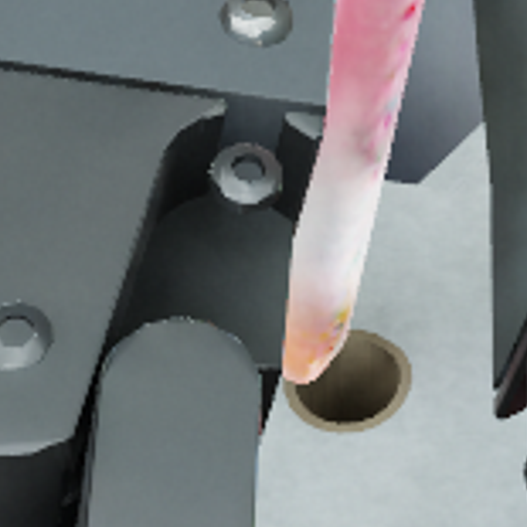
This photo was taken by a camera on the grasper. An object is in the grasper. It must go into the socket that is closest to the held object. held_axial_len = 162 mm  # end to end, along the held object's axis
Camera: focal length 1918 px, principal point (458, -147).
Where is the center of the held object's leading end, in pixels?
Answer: (299, 367)
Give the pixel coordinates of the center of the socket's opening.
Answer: (347, 379)
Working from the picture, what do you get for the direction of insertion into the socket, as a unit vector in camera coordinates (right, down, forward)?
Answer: [0.00, 0.80, 0.60]
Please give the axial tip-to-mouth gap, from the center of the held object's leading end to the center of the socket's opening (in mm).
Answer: 4.8
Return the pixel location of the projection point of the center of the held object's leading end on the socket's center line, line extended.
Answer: (346, 346)
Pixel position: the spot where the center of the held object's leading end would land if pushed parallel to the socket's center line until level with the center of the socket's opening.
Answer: (301, 399)
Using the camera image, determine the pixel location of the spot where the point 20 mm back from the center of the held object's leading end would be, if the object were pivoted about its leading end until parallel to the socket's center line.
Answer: (286, 219)
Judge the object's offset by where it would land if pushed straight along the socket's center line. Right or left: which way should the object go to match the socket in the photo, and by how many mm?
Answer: Right, 4.5 mm
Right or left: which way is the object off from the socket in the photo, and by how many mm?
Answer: Left, 4.5 mm
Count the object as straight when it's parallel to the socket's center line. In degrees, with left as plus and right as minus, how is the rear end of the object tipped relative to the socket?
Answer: -12°
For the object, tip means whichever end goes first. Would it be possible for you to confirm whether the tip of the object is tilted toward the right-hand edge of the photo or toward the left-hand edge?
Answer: It is tilted toward the left-hand edge.
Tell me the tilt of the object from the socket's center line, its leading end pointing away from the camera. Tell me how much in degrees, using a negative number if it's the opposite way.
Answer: -6
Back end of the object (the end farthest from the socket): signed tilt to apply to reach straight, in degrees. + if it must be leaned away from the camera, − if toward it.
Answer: -6°
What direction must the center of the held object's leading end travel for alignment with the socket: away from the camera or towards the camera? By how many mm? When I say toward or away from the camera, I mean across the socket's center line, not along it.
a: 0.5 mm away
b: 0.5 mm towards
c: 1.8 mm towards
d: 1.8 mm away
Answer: d
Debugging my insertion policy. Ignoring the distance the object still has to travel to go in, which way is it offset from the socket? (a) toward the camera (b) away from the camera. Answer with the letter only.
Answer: a
